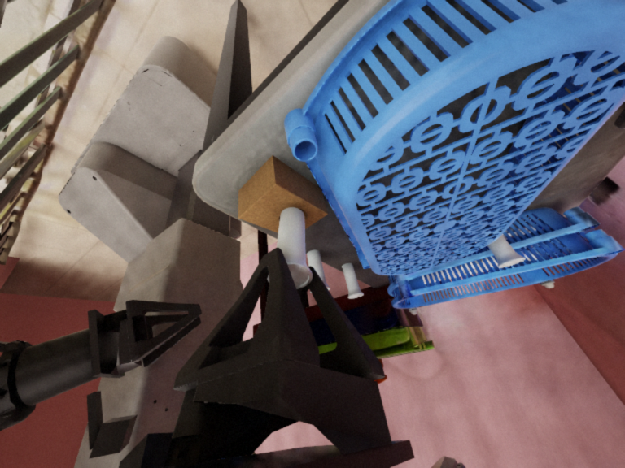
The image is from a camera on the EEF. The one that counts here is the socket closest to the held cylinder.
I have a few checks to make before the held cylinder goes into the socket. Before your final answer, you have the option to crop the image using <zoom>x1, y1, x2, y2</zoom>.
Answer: <zoom>200, 190, 340, 330</zoom>
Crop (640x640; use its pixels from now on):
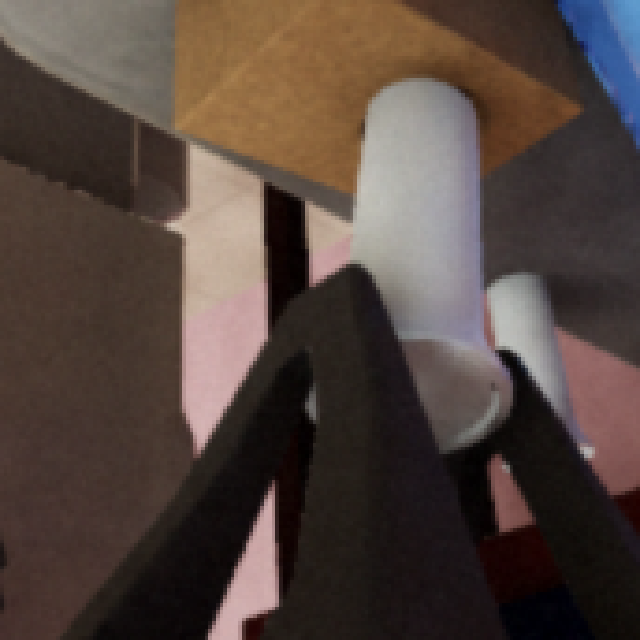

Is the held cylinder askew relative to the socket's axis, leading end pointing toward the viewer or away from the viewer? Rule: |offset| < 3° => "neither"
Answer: Away

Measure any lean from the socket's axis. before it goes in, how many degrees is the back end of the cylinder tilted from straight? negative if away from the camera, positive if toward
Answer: +15°

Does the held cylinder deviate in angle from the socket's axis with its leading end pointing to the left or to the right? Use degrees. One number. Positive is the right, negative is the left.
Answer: +7

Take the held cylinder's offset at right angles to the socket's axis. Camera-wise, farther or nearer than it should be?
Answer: Nearer

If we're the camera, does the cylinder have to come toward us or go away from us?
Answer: away from us

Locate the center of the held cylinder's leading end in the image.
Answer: (422, 121)

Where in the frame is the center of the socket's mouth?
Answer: (426, 127)

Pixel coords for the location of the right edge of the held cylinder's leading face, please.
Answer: (477, 117)

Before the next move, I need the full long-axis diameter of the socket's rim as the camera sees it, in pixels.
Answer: 134

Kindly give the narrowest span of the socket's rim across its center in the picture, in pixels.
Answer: 79

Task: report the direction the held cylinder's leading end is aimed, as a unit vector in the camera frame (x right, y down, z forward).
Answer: [-0.04, -0.70, 0.72]

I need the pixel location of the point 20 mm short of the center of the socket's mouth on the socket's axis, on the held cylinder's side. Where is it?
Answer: (439, 207)

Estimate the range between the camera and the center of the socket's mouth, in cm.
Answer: 19.6 cm

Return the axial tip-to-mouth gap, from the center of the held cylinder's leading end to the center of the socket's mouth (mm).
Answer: 4.7

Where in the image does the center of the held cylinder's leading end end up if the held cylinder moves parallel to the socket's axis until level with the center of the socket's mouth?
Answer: (419, 103)
